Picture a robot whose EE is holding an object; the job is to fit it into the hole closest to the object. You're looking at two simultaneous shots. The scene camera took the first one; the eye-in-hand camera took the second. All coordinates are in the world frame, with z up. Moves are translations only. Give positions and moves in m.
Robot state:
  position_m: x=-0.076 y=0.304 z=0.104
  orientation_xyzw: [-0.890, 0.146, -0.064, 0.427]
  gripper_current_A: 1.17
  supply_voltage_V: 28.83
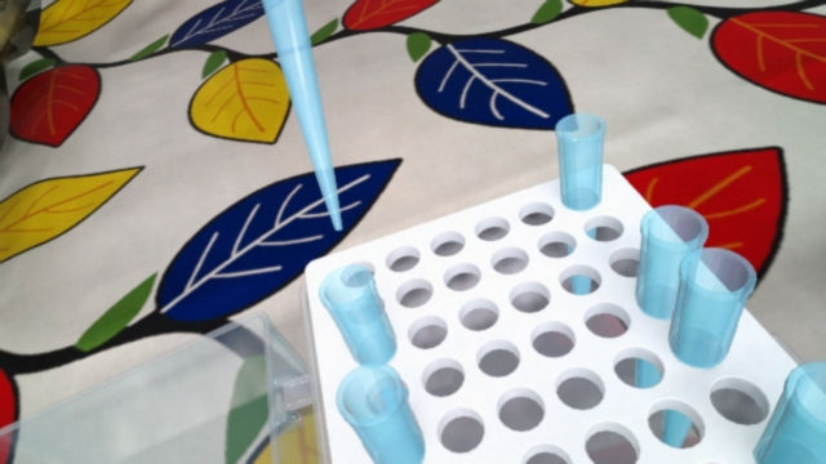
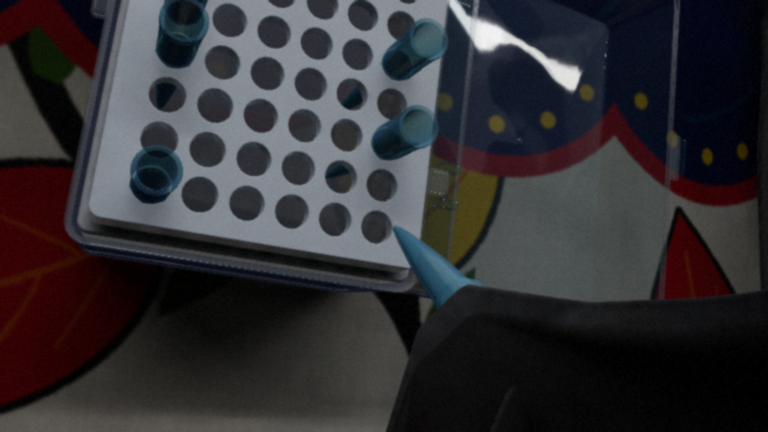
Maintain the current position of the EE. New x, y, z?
x=-0.076 y=0.304 z=0.104
